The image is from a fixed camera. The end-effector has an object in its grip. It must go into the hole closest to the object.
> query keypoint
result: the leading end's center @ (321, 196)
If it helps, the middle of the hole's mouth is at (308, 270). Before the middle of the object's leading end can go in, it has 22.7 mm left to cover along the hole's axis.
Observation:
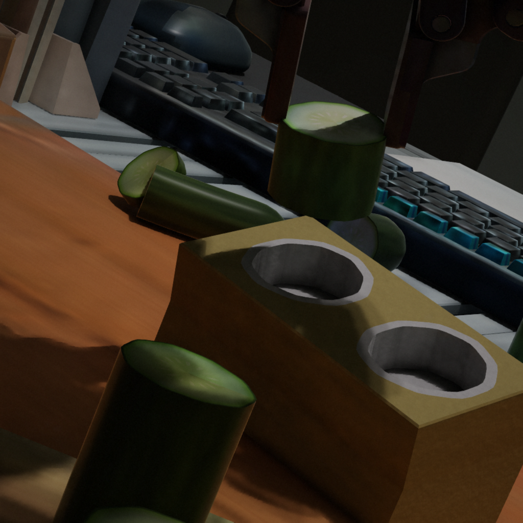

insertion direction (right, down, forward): [-0.16, 0.87, 0.47]
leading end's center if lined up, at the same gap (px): (322, 200)
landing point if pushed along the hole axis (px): (307, 266)

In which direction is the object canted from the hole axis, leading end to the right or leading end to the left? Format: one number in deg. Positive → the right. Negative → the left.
+1.0

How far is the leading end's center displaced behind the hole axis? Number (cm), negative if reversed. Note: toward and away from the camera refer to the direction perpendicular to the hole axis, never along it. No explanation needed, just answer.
+0.3

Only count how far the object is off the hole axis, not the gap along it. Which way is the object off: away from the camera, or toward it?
away

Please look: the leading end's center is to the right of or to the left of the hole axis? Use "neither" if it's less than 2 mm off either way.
neither
